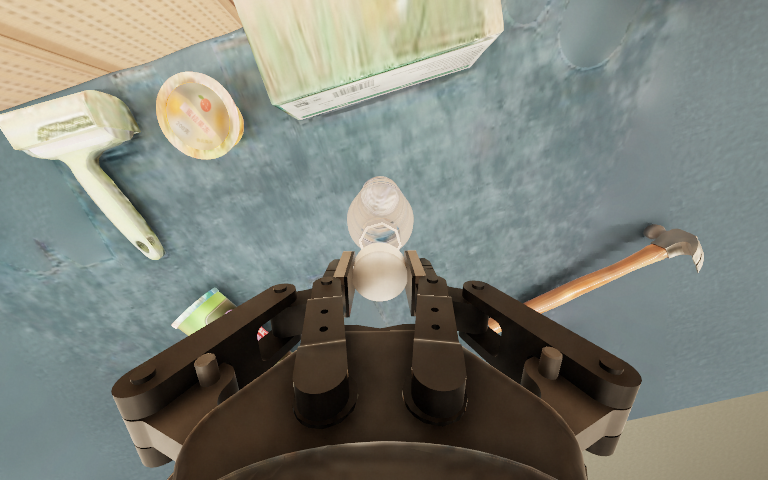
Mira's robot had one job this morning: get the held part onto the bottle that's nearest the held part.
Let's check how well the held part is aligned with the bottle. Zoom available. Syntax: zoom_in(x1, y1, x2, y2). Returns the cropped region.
zoom_in(320, 190, 470, 340)
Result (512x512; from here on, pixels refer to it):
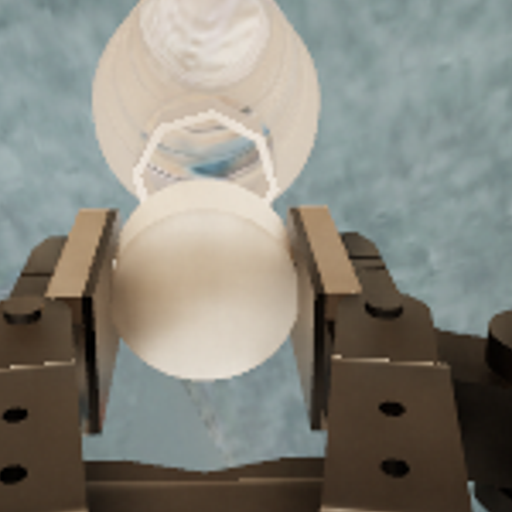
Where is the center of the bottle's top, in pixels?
(205, 181)
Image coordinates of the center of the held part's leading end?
(204, 262)
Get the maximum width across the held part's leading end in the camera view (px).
176 px
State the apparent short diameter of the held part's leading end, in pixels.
159 px
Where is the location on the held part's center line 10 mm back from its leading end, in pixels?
(204, 288)
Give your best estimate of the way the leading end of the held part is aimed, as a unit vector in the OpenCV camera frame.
[-0.01, -0.33, 0.94]
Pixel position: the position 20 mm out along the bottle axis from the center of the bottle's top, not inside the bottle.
(205, 220)
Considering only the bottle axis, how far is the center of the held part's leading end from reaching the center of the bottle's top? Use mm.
2.4 mm
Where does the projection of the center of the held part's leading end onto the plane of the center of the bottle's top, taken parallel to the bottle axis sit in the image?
(204, 257)
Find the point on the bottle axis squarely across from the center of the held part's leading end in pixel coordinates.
(205, 185)
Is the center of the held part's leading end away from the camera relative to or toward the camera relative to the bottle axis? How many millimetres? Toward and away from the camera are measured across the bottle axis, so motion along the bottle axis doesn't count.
Away, 13.8 mm
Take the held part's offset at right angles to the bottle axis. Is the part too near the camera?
No
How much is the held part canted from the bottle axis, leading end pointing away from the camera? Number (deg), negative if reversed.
-3.3
